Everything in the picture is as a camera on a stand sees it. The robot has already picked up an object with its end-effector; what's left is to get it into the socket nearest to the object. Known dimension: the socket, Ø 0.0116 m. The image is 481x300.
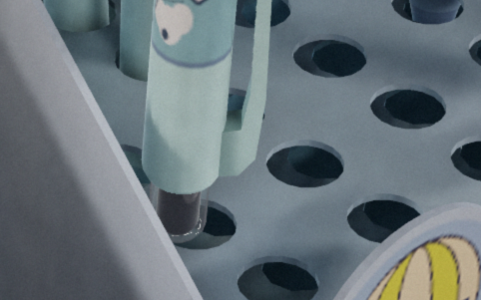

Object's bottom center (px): (176, 227)
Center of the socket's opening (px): (196, 224)
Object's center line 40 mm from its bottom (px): (193, 22)
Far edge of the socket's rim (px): (196, 198)
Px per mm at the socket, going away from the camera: 4.4
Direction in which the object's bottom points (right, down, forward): [-0.07, 0.73, 0.68]
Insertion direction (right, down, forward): [-0.03, 0.80, 0.60]
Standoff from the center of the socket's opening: 2.2 mm
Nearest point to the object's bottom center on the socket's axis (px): (196, 212)
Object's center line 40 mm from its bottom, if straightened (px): (181, 2)
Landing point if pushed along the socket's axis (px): (176, 238)
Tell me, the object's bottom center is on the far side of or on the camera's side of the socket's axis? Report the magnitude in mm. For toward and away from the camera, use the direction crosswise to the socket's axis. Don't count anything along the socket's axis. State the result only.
Camera's side, 3.3 mm
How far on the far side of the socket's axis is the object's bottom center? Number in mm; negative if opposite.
-3.3
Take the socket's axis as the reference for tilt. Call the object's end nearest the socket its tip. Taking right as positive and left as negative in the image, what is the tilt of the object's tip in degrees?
-2°
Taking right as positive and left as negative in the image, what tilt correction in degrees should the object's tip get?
2°
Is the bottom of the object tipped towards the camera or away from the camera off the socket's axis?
Away
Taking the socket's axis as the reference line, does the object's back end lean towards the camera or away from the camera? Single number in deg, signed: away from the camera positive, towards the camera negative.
-6
